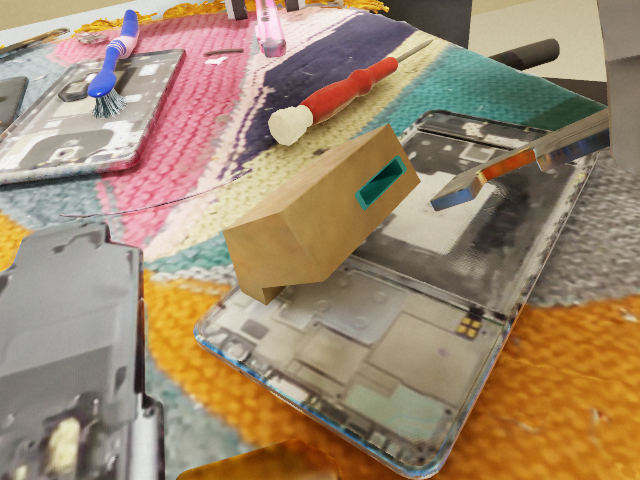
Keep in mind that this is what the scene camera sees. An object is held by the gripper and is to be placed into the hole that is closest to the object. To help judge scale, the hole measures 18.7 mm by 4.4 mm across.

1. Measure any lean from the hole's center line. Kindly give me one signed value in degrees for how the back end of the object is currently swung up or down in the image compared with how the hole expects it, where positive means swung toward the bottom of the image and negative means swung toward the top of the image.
-7°
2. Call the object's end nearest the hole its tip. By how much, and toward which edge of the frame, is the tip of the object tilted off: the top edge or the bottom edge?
7° toward the bottom edge
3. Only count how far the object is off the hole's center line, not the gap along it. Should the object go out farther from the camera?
Yes
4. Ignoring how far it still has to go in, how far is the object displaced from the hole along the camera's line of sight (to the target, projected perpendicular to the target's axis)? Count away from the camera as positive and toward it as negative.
-5.1 mm
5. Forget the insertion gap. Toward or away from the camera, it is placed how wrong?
Too much toward the camera
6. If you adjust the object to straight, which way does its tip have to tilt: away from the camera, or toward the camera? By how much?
Away from the camera, 10 degrees
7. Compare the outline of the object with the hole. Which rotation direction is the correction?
Counterclockwise
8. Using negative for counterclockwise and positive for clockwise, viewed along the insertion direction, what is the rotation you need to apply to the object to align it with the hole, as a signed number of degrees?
-5°
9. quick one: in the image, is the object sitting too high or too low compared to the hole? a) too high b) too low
b
